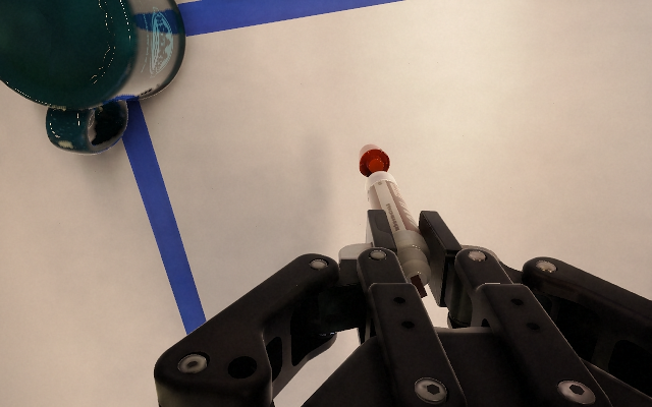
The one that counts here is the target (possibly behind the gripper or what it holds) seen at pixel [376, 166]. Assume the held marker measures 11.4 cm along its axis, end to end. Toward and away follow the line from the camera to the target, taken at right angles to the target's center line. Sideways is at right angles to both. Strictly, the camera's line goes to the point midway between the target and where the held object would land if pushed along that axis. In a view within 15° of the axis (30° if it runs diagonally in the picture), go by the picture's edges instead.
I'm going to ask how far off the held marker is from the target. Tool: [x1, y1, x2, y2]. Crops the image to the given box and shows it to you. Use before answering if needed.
[320, 130, 430, 240]
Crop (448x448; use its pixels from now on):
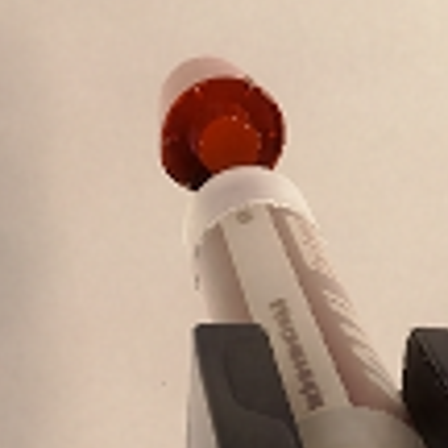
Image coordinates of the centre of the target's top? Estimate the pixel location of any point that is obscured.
[228, 147]
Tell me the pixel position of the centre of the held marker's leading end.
[246, 226]
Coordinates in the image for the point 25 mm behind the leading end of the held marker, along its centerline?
[269, 287]
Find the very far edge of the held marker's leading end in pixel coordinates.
[272, 279]
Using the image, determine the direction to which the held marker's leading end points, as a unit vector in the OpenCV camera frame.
[0.00, -0.35, 0.94]
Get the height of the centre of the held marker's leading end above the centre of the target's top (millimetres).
8.3
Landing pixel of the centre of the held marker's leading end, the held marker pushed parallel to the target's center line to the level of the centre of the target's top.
[238, 208]
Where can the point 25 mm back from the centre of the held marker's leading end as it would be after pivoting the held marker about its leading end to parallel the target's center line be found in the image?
[274, 286]
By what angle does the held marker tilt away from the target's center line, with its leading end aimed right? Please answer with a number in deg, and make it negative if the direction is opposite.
1
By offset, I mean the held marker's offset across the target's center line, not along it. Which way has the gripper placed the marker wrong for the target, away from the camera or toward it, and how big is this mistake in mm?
Away from the camera, 9.0 mm.
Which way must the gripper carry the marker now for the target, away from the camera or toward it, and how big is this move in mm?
Toward the camera, 9.0 mm.
